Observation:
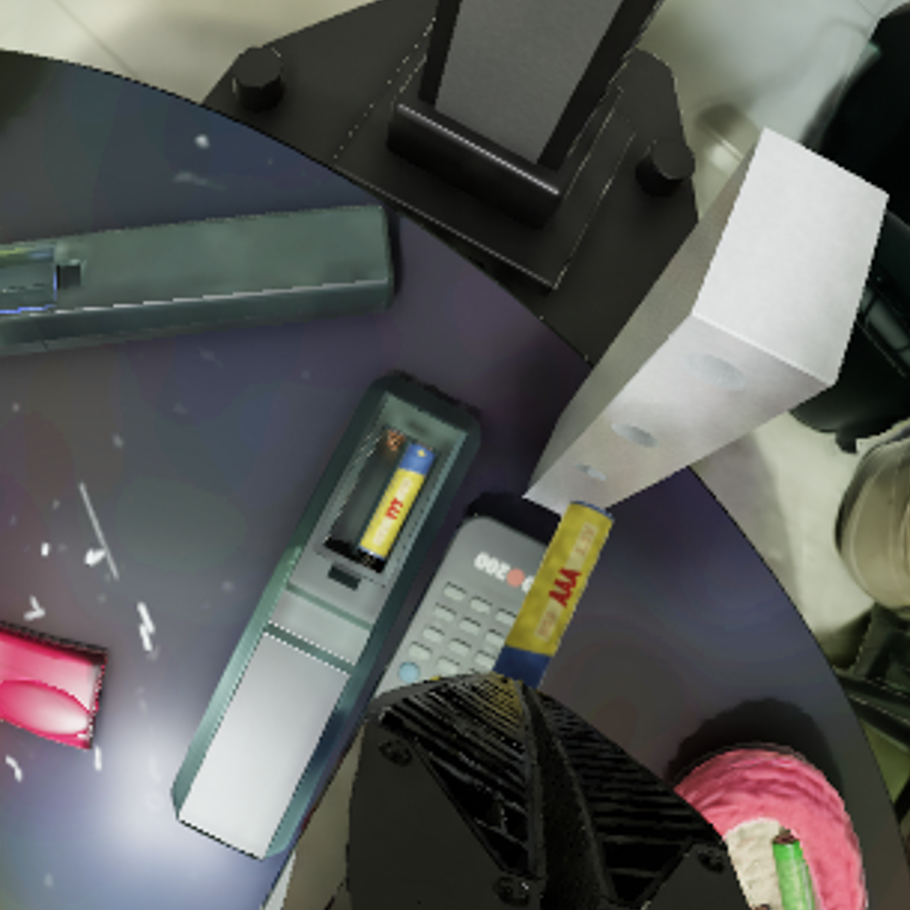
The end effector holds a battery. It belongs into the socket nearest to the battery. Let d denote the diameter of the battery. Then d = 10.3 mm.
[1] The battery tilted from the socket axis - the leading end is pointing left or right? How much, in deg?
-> 0.1 degrees left

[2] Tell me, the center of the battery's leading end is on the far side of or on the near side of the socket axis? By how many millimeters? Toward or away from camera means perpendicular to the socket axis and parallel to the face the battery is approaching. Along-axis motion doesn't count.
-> Unclear from this view: somewhere between 2.0 mm to the near side and 8.0 mm to the far side. I'd look again from closer, or from another side.

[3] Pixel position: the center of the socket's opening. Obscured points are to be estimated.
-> (635, 435)

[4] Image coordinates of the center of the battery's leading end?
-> (592, 509)

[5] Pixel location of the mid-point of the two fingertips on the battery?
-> (506, 697)

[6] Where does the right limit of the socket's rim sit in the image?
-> (659, 445)

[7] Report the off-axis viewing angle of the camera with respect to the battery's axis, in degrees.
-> 77.6

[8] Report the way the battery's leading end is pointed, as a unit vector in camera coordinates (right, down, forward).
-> [0.41, -0.83, 0.39]

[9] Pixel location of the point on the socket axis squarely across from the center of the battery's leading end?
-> (601, 513)

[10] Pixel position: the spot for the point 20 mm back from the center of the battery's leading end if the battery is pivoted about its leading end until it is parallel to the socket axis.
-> (554, 593)
